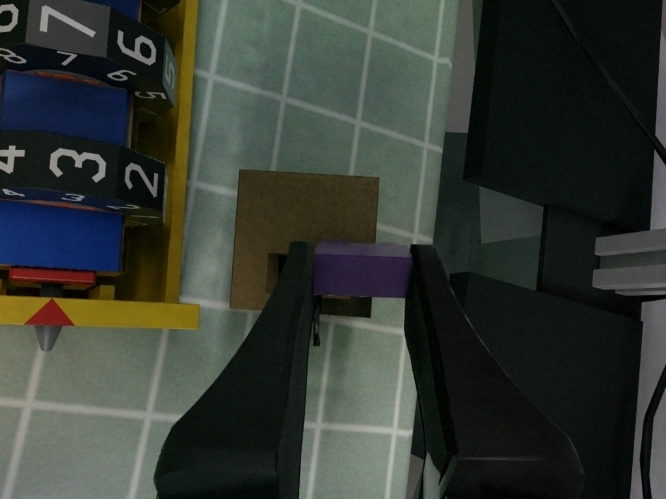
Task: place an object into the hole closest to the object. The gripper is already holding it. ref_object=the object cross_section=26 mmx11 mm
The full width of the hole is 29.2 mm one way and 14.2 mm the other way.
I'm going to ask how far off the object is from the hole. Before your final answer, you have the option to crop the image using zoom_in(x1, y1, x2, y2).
zoom_in(170, 100, 540, 470)
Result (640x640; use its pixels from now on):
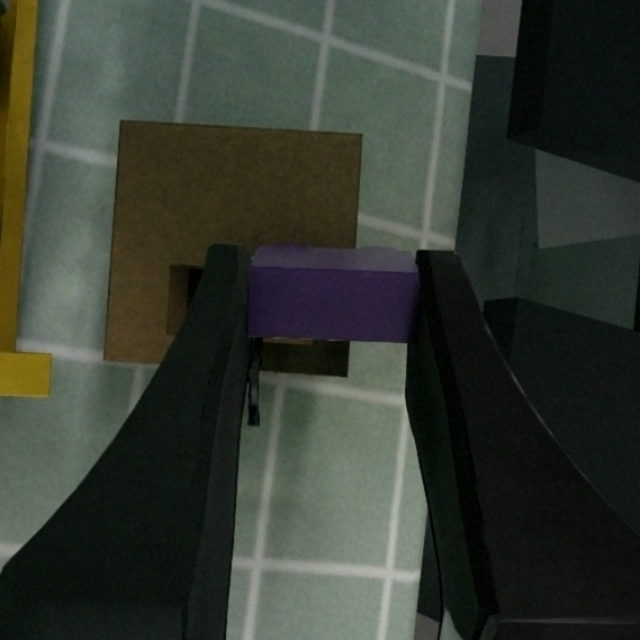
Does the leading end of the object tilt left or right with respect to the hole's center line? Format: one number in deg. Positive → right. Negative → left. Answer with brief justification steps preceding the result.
Leading end at (333, 253)
30 mm back along its center line: (333, 283)
If it were straight, that would be at (334, 245)
The difference has a component of 1.5 px left
At about 6.03 px/mm, that's 1.5 / 6.03 = 0.2 mm
Its tail end leans asin(0.2 / 30) = 0° that way
=> 0
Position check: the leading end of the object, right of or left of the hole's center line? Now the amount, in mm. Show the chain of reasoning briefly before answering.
Leading end at (333, 253), hole at (241, 304)
Gap along the axis ≈ 3.1 mm
Pushed straight in, it lands at (333, 254)
Its miss has a component of 92.5 px right
Scale that way ≈ 5.06 px/mm
Offset = 92.5 / 5.06 = 18.3 mm
=> 18.3 mm right
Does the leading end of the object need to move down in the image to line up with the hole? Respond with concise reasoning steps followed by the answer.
Leading end at (333, 253), hole at (241, 304)
Gap along the axis ≈ 3.1 mm
Pushed straight in, it lands at (333, 254)
Its miss has a component of 49.9 px up in the image
Scale that way ≈ 5.06 px/mm
Offset = 49.9 / 5.06 = 9.9 mm
=> yes
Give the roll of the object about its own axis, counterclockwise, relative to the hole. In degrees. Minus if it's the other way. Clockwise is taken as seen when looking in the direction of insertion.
+1
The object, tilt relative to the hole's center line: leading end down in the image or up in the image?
up
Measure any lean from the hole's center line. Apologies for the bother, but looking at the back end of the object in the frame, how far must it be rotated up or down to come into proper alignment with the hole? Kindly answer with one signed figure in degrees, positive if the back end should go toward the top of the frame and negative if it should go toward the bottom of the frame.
+12°
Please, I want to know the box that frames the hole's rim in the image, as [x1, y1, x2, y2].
[165, 264, 317, 345]
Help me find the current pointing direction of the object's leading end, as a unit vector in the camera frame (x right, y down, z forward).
[0.05, -0.17, 0.98]
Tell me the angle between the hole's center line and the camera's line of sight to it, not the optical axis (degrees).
5
